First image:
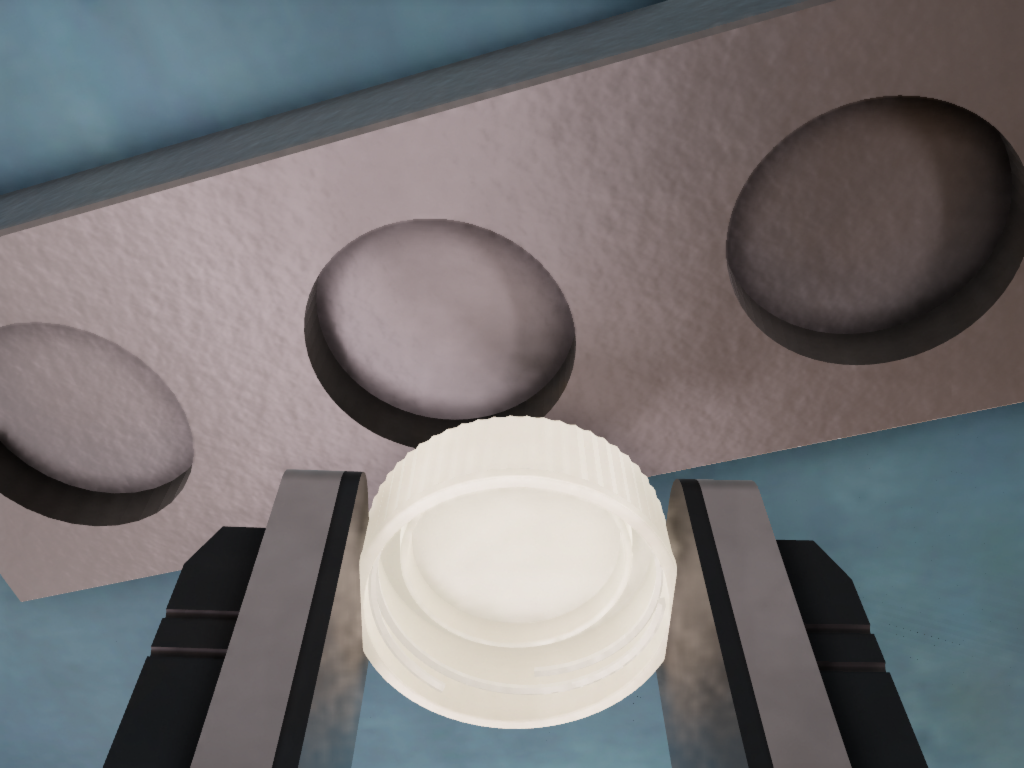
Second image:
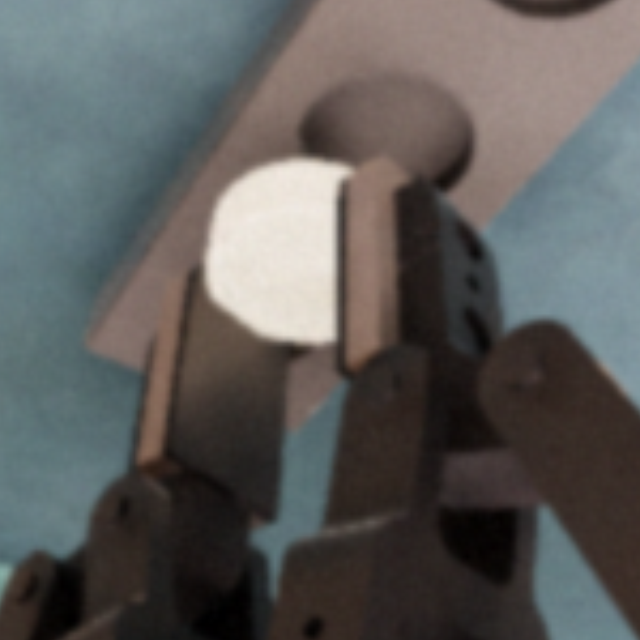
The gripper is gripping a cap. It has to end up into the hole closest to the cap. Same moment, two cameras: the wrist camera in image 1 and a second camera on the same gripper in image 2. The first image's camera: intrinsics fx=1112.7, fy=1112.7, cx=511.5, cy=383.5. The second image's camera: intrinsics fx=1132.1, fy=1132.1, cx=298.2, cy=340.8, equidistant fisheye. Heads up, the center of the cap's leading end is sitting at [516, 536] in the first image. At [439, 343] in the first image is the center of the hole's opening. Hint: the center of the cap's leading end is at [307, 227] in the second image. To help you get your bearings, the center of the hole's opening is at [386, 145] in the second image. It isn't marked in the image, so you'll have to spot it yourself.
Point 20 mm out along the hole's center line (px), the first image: [415, 453]
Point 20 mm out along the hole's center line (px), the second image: [390, 219]
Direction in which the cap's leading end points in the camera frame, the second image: [0.03, -0.77, 0.64]
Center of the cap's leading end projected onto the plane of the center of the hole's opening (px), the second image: [309, 145]
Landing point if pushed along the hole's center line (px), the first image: [527, 408]
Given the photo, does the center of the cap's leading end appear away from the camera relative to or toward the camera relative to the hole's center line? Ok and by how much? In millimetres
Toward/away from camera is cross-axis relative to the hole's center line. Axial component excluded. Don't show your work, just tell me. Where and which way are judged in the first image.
Away, 7.0 mm
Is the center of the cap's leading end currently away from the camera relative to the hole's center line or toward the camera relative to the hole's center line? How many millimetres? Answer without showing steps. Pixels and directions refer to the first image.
Away, 7.0 mm
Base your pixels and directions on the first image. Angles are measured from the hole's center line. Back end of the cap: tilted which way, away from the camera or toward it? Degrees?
Toward the camera, 3.9°
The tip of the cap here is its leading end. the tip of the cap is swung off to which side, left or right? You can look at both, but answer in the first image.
left
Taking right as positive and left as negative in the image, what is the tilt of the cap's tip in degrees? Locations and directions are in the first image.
-3.1°
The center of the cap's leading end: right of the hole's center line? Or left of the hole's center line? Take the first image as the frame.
Right
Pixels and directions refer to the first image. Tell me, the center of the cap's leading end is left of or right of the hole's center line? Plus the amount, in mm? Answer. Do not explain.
Right, 10.8 mm
